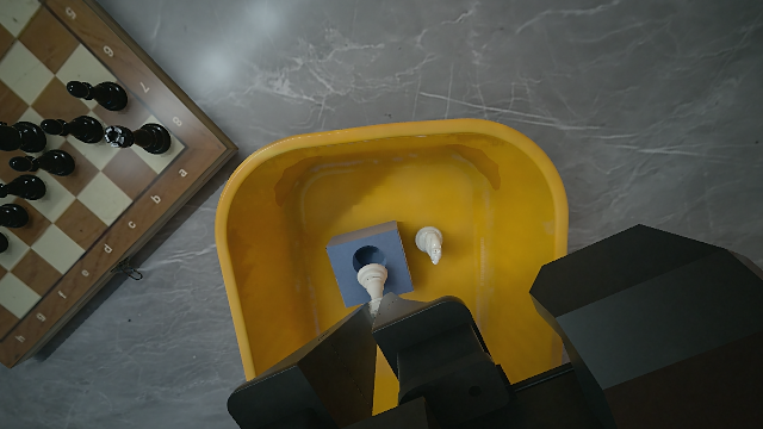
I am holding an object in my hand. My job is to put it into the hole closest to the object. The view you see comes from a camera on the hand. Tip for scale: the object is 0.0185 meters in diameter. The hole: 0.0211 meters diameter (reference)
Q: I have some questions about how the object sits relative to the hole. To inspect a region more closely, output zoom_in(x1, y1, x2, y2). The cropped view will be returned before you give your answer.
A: zoom_in(300, 230, 420, 350)
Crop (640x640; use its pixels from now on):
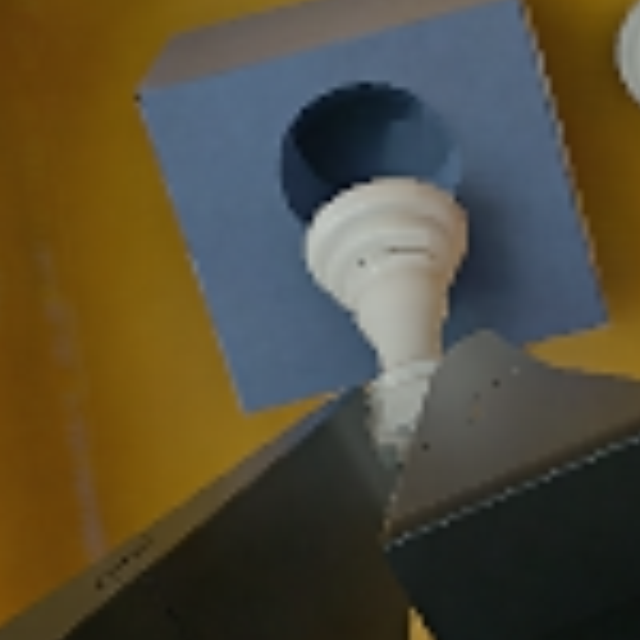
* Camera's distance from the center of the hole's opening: 17.8 cm
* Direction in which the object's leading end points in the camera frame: [-0.19, -0.60, 0.78]
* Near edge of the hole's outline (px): (377, 83)
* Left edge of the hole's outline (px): (278, 159)
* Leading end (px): (384, 230)
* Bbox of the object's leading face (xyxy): [304, 174, 463, 283]
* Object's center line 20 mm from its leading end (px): (415, 375)
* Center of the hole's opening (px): (368, 168)
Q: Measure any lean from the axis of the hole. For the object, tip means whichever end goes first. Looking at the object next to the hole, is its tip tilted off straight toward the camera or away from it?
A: Its tip is tilted off toward the camera.
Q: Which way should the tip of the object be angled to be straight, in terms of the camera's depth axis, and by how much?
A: Away from the camera, 24°
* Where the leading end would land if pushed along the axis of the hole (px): (385, 213)
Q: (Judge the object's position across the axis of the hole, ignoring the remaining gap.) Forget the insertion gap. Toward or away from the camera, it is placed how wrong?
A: Too far away from the camera
